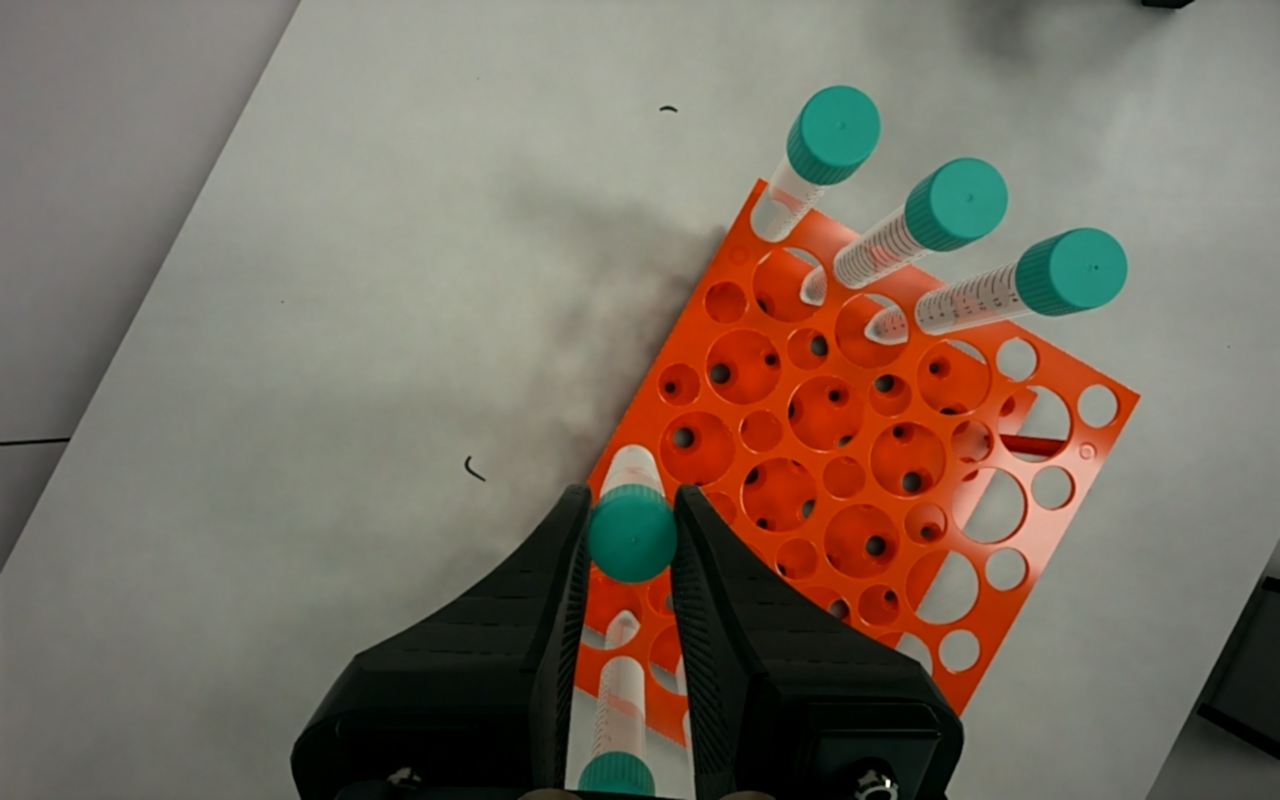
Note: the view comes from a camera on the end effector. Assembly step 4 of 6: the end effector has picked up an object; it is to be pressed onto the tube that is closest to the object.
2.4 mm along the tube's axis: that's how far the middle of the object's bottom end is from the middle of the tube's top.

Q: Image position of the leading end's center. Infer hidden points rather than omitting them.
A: (632, 525)

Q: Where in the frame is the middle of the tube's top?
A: (632, 499)

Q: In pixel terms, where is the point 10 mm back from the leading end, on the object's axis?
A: (632, 539)

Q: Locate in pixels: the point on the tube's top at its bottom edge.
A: (632, 532)

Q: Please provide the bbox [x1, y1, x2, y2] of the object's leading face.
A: [589, 483, 675, 566]

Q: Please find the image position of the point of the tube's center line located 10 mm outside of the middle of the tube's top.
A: (632, 508)

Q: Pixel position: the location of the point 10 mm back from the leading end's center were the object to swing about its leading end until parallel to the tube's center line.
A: (632, 536)

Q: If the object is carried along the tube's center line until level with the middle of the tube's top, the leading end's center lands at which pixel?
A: (632, 522)

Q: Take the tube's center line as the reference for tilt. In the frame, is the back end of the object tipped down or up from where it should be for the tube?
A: down

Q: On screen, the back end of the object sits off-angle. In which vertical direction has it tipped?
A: Down

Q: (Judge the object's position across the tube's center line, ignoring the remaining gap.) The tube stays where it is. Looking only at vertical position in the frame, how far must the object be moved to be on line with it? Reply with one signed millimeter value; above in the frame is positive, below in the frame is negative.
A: +5.9 mm
